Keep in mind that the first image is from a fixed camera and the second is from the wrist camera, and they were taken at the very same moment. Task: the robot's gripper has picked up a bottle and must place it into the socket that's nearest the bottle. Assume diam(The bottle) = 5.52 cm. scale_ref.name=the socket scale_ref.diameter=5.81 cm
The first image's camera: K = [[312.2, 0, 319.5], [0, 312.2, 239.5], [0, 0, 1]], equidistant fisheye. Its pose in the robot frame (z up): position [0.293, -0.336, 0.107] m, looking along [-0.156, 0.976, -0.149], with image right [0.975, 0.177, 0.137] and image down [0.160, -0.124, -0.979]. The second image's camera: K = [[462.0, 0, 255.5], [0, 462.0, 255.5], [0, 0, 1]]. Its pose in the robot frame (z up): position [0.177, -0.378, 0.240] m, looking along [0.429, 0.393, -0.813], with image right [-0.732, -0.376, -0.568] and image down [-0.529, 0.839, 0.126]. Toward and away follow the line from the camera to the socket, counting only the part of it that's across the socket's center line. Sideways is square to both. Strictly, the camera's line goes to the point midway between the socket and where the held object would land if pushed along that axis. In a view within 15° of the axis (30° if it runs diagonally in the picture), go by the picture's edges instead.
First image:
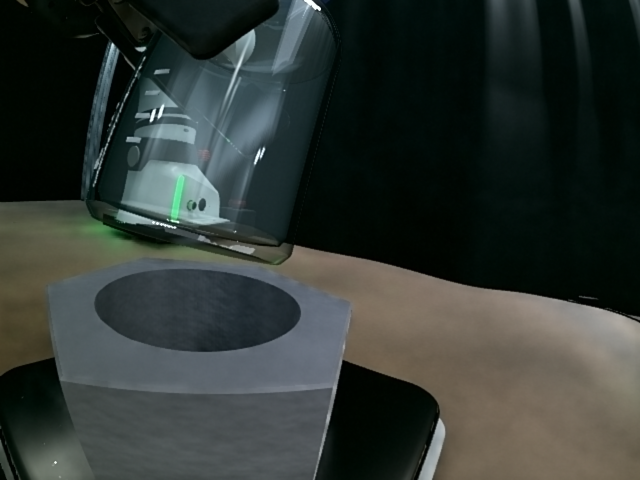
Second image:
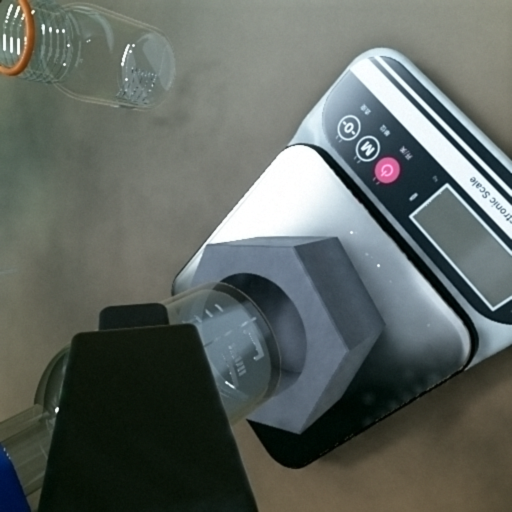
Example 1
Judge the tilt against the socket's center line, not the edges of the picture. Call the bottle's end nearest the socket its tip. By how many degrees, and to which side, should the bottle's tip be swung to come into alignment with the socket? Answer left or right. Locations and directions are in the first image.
10 degrees, right

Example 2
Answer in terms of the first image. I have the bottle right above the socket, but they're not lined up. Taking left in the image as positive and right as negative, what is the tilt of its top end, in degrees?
-10°

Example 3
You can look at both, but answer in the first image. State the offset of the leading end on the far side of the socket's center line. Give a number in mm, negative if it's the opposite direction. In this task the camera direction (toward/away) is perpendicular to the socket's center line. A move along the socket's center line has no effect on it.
-2.7

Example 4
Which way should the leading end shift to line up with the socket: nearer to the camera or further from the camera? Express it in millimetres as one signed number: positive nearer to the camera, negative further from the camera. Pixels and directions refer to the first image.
-2.7

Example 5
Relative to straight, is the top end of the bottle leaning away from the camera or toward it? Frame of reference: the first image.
It leans 10 degrees away from the camera.

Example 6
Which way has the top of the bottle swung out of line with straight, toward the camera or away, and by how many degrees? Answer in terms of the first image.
Away from the camera, 10°

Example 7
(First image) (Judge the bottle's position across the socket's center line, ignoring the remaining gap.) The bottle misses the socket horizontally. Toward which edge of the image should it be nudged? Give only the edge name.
right
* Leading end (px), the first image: (185, 241)
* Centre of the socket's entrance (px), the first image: (197, 298)
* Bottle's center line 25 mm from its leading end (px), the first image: (211, 149)
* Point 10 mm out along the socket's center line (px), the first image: (199, 263)
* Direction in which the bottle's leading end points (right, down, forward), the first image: [-0.23, 0.97, -0.08]
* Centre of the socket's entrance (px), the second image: (250, 335)
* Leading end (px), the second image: (235, 340)
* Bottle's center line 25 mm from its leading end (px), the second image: (189, 367)
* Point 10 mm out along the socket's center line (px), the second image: (237, 341)
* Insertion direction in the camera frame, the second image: [0.57, -0.13, 0.81]
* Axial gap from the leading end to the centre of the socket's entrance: 16.3 mm
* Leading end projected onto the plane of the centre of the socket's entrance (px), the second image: (257, 330)
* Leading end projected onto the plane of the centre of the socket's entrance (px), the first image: (183, 301)
